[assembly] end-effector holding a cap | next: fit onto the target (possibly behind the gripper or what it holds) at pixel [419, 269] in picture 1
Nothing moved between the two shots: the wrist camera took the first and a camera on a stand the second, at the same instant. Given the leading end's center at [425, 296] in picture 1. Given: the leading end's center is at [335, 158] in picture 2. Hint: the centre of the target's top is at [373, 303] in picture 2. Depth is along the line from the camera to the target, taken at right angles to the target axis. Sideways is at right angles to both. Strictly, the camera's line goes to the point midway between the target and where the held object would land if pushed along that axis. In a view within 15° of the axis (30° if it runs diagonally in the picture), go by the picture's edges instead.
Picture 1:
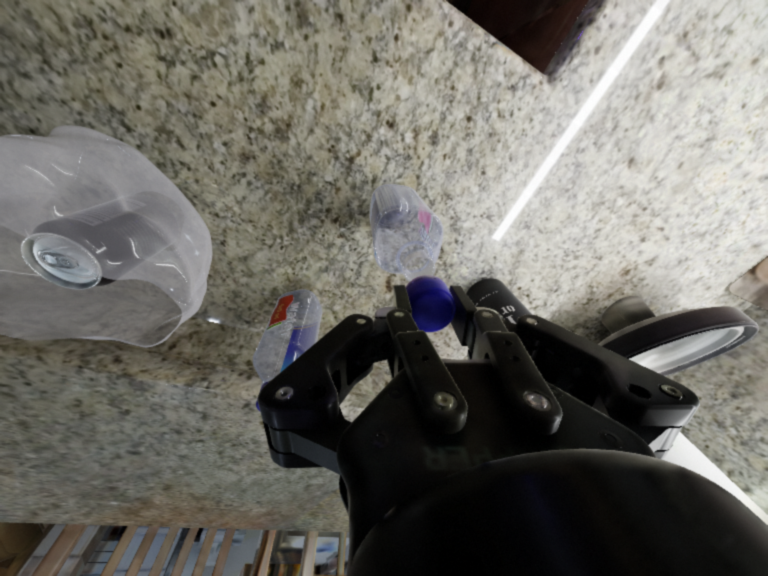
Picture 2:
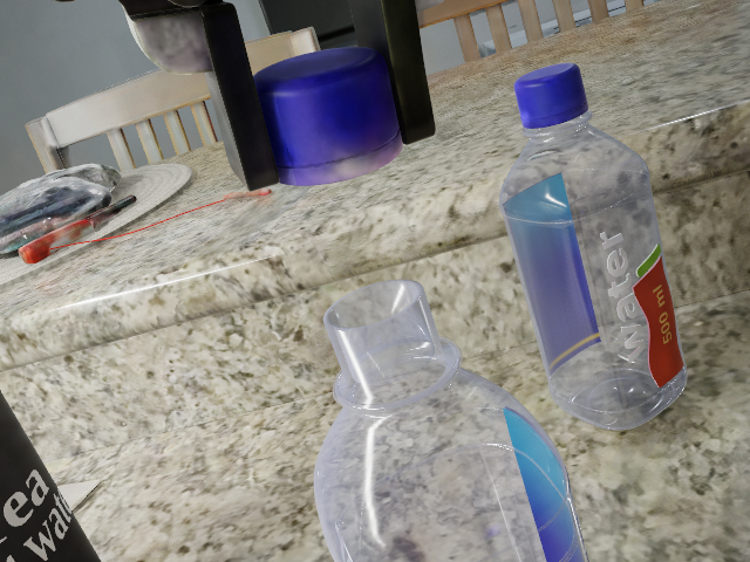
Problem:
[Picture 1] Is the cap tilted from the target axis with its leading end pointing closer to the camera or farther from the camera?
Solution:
farther
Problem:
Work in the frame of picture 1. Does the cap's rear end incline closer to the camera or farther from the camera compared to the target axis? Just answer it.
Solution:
closer
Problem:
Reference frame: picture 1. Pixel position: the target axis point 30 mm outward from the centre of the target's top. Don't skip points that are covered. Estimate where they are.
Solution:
[428, 290]
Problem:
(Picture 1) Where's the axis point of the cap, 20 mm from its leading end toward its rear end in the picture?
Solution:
[430, 311]
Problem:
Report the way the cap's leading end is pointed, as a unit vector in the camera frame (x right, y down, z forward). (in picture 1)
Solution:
[-0.01, -0.41, 0.91]
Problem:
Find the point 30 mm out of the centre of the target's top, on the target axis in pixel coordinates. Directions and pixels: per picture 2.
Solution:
[331, 187]
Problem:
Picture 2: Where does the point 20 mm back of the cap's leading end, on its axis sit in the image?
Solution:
[315, 70]
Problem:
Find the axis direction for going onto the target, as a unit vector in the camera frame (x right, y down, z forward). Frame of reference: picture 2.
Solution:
[0.31, 0.88, 0.36]
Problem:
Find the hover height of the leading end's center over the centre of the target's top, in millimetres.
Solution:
36 mm
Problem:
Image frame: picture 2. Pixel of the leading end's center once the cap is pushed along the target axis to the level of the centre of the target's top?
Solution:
[383, 296]
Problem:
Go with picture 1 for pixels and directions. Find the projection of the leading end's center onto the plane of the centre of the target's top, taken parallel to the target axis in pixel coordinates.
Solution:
[415, 271]
